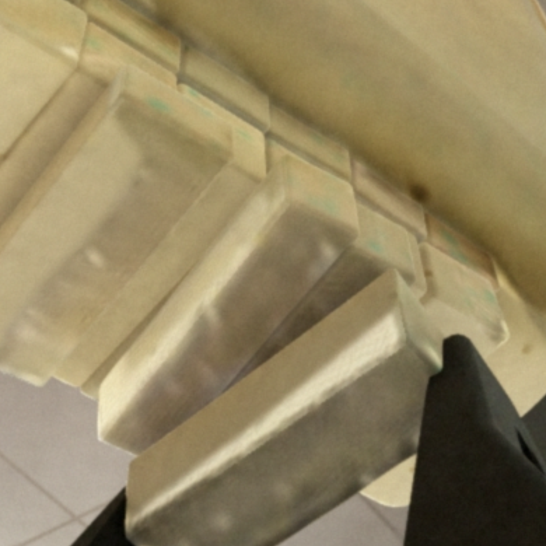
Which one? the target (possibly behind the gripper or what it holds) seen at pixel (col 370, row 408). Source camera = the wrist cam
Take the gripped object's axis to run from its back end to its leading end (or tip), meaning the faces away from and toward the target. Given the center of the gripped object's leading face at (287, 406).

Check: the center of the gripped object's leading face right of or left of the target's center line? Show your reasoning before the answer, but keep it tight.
Leading end at (287, 406), target at (370, 408)
Gap along the axis ≈ 18.9 mm
Pushed straight on, it lands at (281, 311)
Its miss has a component of 79.0 px left
Scale that way ≈ 6.6 px/mm
Offset = 79.0 / 6.6 = 12.0 mm
So: Left
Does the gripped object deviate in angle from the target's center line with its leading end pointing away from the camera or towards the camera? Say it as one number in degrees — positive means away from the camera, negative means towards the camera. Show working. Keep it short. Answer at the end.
If it were straight, the gripped object would be seen about 46° from end-on
It's seen about 48° from end-on
Its back end leans 48 - 46 = 2° away from the camera, so its leading end points towards the camera
So: -2
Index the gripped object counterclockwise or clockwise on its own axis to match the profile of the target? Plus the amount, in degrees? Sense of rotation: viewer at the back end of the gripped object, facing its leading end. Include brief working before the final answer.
Across its leading end, its midline runs from (155, 500) to (435, 299)
Matched to the target, that would run from (171, 509) to (418, 288)
So it's rolled about 7° clockwise
So: 7° counterclockwise
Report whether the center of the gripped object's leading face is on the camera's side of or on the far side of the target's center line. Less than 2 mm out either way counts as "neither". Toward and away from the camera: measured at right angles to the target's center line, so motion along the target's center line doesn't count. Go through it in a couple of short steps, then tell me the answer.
Leading end at (287, 406), target at (370, 408)
Gap along the axis ≈ 18.9 mm
Pushed straight on, it lands at (281, 311)
Its miss has a component of 106.2 px towards the camera
Scale that way ≈ 4.78 px/mm
Offset = 106.2 / 4.78 = 22.2 mm
So: Camera's side
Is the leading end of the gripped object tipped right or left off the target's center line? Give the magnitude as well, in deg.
1° right
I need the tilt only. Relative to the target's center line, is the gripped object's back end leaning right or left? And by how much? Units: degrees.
1° left
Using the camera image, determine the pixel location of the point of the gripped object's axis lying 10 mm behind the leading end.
(290, 465)
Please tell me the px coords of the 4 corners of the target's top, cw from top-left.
(237, 474), (438, 291), (513, 337), (312, 510)
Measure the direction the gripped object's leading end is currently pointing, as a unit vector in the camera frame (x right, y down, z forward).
[-0.07, -0.58, 0.81]
